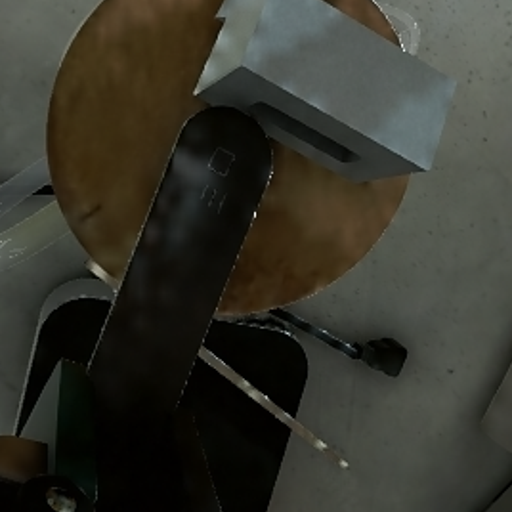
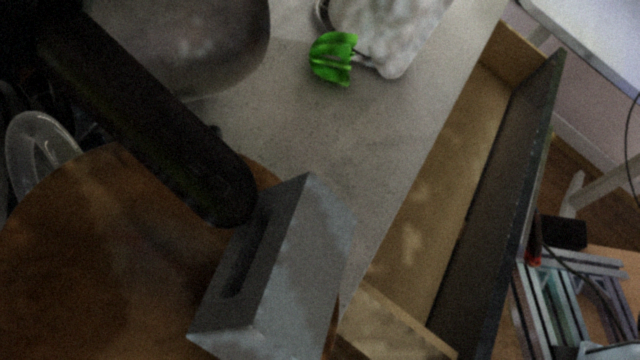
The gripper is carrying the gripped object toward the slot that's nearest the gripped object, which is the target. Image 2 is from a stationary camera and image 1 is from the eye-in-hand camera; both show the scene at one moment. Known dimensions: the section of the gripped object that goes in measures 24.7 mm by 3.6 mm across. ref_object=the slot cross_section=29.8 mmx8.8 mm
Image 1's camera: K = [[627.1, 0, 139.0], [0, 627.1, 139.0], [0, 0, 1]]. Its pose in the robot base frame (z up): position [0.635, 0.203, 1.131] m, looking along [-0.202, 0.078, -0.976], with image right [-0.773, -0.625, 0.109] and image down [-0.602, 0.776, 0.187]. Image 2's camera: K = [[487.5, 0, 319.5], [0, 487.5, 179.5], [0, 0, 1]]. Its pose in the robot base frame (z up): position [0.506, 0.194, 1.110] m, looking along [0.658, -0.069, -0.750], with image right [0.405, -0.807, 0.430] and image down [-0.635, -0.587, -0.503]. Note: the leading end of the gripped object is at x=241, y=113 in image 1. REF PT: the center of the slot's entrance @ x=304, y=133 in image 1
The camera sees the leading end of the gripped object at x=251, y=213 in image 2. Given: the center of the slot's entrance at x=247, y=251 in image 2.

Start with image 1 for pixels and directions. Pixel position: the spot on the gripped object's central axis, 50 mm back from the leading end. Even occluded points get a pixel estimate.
x=163, y=308

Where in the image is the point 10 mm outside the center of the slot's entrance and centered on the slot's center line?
x=291, y=170

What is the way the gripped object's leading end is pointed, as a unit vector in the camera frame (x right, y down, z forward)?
[0.39, -0.86, 0.33]

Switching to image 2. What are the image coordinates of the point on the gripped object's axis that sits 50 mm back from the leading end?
x=122, y=92

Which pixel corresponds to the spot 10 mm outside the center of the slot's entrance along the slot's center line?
x=222, y=230

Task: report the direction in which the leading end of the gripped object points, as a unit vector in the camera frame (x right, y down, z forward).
[0.58, 0.65, 0.49]

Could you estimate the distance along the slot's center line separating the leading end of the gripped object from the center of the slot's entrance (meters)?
0.001 m

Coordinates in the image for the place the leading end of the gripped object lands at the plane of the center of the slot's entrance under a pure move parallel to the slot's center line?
x=253, y=215

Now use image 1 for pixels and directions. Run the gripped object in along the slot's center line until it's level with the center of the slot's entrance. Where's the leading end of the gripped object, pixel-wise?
x=243, y=109

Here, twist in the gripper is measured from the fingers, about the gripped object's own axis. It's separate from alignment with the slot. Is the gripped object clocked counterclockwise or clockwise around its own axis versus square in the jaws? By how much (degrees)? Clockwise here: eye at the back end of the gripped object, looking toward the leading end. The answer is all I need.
Clockwise, 1°

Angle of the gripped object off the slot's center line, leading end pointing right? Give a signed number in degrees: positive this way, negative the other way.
0

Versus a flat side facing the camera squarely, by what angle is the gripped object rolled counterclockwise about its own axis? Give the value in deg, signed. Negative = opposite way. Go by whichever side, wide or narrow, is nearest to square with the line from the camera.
-19

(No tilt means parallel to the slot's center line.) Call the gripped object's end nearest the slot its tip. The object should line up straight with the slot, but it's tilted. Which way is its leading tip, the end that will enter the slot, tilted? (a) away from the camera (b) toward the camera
a
